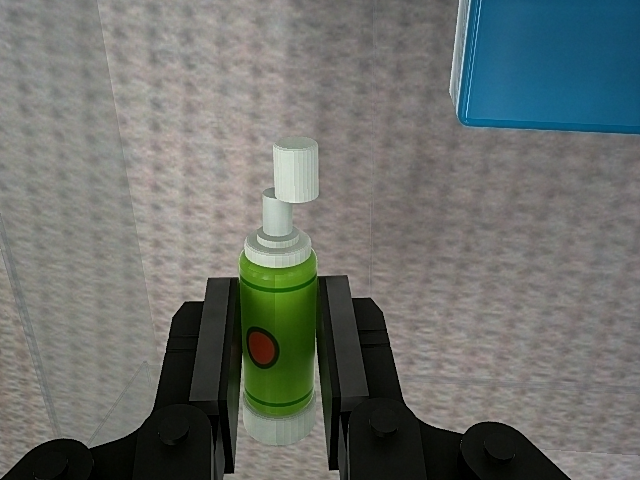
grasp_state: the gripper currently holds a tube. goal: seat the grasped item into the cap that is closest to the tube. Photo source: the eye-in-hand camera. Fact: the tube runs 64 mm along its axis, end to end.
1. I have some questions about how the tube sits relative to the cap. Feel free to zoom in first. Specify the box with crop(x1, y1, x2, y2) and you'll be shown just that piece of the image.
crop(170, 140, 350, 320)
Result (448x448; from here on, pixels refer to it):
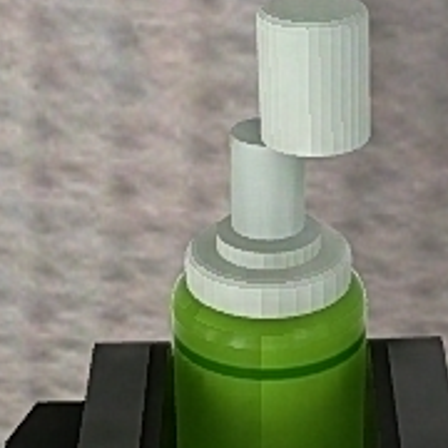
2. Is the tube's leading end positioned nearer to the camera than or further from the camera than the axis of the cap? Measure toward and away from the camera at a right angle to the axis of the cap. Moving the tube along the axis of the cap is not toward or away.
further
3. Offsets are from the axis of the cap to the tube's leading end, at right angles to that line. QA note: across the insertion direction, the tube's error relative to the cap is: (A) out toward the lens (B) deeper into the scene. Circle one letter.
B
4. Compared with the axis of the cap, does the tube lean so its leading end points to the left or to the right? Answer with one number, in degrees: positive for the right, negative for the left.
2
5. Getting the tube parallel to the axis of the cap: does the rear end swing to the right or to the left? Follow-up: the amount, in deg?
right, 2°
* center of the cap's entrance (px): x=315, y=134
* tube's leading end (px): x=268, y=131
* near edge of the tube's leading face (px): x=268, y=146
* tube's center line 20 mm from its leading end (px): x=269, y=333
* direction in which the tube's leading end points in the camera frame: [0.02, -0.89, -0.46]
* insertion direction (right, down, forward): [-0.01, -0.89, -0.45]
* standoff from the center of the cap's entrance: 0.2 mm
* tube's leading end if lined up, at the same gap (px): x=315, y=137
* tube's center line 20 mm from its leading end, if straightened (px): x=275, y=334
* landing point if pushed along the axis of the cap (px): x=268, y=128
